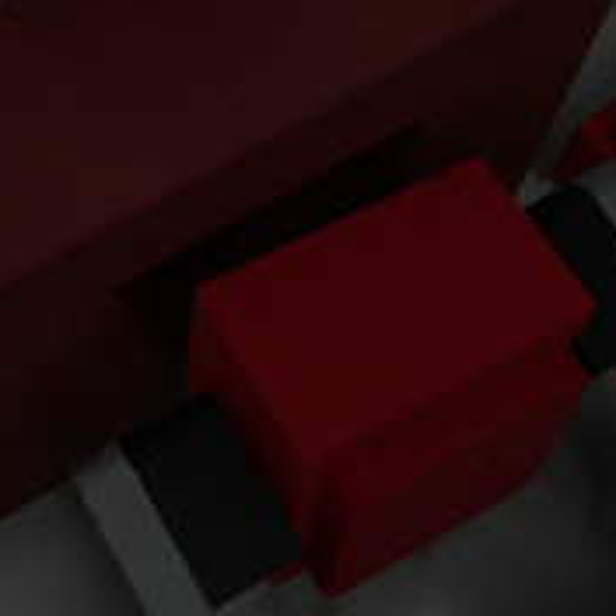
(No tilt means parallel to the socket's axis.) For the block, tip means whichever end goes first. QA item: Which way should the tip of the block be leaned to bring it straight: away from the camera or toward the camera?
The tip should be leaned 11° toward the camera.

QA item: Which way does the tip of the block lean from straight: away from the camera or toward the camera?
The tip leans 11° away from the camera.

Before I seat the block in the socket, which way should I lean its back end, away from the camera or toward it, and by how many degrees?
Away from the camera, by 11 degrees.

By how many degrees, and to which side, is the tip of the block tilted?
3° to the left

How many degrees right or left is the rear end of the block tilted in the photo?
3° right.

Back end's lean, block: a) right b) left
a

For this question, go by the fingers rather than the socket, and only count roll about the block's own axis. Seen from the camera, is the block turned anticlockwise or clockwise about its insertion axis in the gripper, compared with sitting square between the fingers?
Clockwise

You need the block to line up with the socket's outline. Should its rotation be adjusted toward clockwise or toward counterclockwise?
It should be adjusted toward counterclockwise.

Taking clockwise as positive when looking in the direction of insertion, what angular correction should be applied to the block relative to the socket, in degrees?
-13°

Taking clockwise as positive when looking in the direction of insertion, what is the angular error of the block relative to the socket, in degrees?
13°

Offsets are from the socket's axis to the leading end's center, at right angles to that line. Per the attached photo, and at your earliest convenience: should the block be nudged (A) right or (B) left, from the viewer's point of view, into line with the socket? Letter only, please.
B
